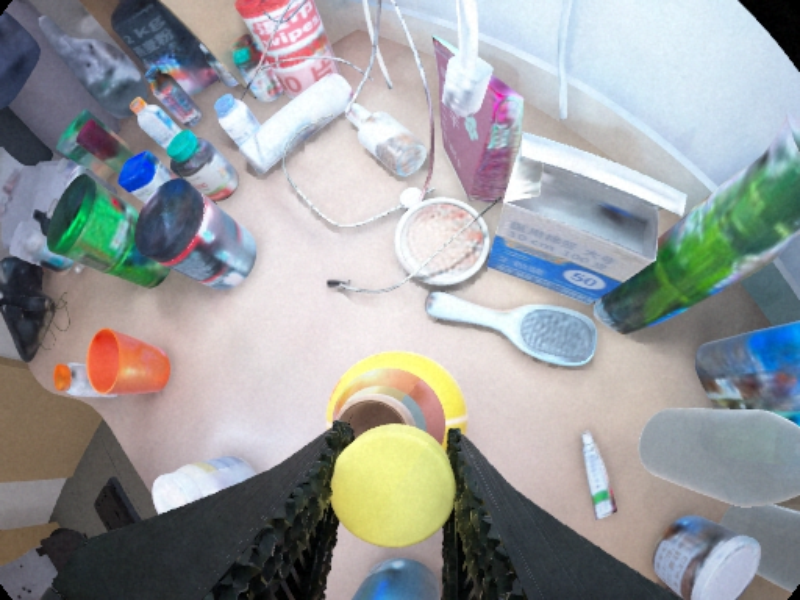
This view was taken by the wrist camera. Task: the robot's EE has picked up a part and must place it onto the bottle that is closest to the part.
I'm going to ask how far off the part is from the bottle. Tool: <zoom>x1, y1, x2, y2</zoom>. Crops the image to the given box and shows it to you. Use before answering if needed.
<zoom>280, 300, 540, 560</zoom>
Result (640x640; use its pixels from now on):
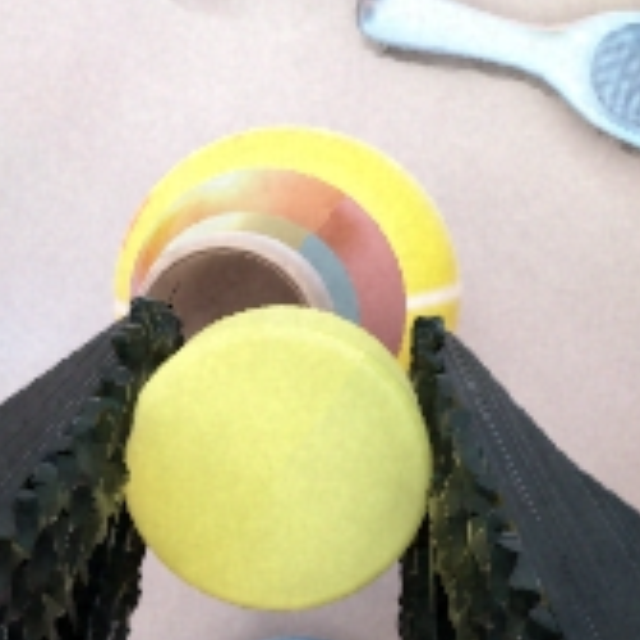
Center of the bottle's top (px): (224, 338)
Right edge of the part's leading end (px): (422, 436)
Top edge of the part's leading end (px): (285, 305)
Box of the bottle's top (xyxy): [130, 242, 322, 431]
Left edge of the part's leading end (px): (150, 431)
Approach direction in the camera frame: [0.12, 0.26, 0.96]
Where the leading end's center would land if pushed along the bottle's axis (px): (297, 414)

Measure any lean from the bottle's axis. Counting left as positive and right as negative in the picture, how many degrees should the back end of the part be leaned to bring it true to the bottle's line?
3.9°

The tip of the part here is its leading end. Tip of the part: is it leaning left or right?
Left.

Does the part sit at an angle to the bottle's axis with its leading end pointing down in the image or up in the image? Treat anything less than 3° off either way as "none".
none

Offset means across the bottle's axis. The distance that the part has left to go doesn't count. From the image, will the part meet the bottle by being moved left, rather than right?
Yes

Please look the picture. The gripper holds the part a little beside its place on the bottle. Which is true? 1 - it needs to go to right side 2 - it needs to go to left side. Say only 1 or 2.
2

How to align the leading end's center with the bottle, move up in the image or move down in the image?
Up
